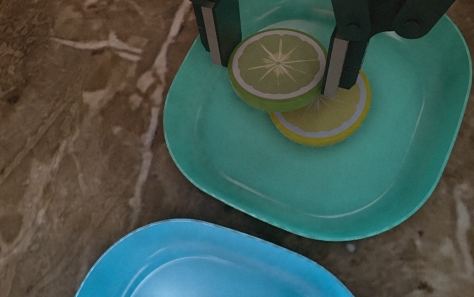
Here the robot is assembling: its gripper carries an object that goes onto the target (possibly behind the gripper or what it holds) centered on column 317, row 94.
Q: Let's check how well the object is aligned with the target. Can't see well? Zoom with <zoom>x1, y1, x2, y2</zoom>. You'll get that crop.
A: <zoom>160, 0, 420, 260</zoom>
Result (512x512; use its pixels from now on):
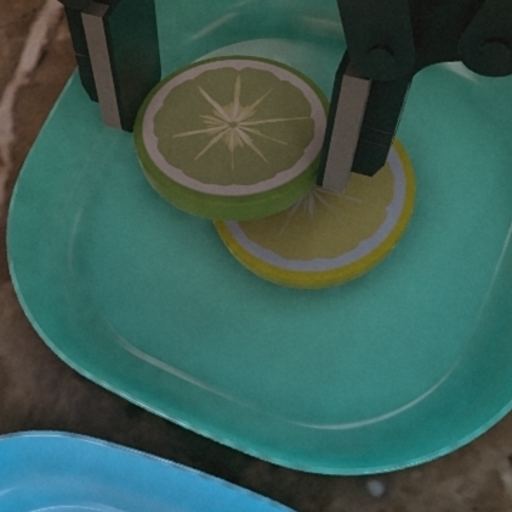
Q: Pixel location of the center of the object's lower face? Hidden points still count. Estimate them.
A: (233, 146)
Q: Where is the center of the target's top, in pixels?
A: (309, 185)
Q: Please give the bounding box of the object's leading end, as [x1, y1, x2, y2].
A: [139, 80, 328, 222]
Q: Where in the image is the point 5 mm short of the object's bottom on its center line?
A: (233, 133)
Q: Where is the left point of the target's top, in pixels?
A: (208, 197)
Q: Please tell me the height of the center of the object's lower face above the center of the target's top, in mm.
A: 5.1
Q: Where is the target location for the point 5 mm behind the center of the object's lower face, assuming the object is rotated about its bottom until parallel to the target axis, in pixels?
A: (231, 136)
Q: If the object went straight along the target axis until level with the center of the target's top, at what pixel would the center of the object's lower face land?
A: (234, 157)
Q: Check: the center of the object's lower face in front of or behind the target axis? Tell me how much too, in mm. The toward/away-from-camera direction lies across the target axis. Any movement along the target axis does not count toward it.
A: 11.0 mm behind
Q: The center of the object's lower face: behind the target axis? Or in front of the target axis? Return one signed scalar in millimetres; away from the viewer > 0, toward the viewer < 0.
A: 11.0
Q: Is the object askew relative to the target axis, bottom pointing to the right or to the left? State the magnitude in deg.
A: 5.9° left
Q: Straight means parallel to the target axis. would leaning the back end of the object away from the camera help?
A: no
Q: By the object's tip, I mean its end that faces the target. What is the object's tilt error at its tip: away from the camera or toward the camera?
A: The tip is off by 10.4° toward the camera.
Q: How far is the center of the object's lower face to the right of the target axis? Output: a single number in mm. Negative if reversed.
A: -18.4
